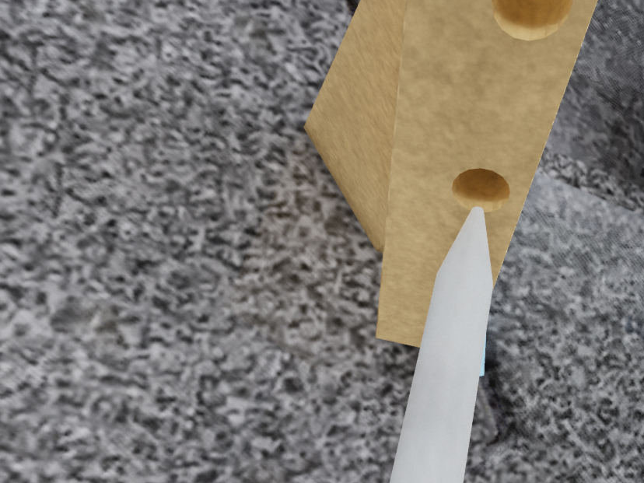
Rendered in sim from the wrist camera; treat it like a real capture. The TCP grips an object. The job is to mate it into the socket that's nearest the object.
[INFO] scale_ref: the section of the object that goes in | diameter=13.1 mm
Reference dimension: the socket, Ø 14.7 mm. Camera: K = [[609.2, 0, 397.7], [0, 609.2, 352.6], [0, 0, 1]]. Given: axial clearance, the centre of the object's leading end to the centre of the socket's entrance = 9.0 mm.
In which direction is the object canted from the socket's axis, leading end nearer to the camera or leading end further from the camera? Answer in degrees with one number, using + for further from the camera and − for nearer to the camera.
-1
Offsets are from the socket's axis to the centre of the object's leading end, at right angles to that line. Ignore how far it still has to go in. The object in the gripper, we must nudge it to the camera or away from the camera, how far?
Away from the camera, 2.2 mm.
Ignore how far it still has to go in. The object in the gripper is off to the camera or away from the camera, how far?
To the camera, 2.2 mm.
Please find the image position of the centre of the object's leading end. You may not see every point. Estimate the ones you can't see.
(477,210)
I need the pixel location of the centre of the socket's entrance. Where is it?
(480,191)
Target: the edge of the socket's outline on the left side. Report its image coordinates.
(451,186)
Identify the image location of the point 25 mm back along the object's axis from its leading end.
(462,293)
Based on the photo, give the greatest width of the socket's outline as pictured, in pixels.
58
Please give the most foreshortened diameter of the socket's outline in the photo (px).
43
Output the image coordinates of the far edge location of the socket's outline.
(476,212)
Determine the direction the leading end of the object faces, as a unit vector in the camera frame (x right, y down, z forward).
[0.20, -0.85, 0.48]
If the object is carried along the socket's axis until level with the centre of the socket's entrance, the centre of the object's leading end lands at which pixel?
(482,185)
